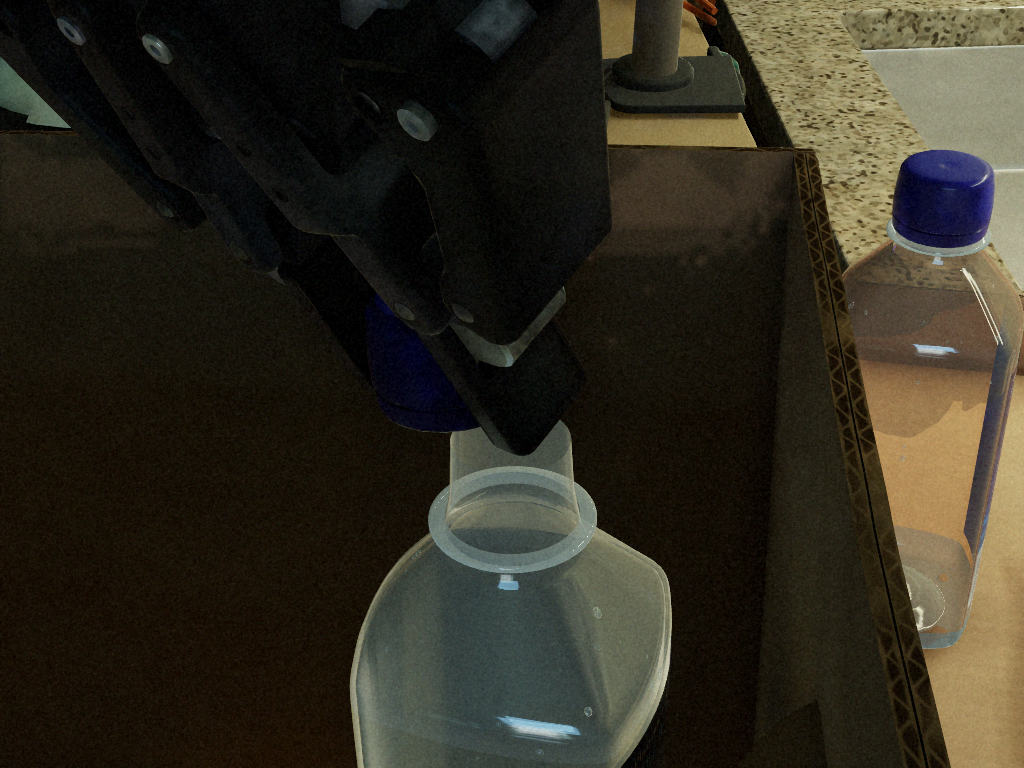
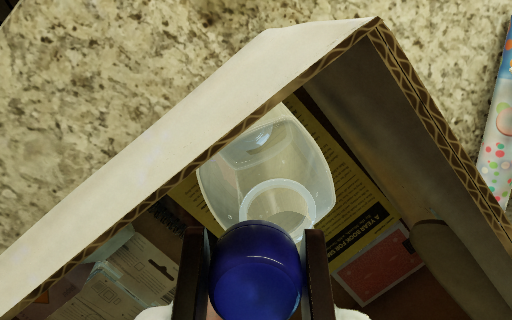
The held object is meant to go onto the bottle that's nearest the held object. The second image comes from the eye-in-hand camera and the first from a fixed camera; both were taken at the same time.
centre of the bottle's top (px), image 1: (510, 439)
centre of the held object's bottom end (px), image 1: (456, 394)
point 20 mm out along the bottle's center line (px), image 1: (508, 348)
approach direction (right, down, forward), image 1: [0.02, 0.85, 0.53]
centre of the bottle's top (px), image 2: (285, 238)
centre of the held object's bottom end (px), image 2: (255, 254)
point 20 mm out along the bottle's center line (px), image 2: (296, 271)
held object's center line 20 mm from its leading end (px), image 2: (255, 292)
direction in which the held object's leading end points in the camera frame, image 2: [0.01, -0.35, 0.94]
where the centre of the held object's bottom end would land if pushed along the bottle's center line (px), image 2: (254, 245)
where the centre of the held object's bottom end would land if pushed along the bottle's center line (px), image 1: (457, 420)
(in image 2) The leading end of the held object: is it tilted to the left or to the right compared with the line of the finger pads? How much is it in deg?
0°
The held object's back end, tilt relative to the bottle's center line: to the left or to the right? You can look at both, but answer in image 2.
left
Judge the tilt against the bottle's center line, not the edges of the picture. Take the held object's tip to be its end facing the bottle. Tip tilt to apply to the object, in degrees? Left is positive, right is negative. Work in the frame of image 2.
+6°
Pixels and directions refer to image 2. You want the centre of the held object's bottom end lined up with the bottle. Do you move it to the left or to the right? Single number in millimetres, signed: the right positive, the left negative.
12
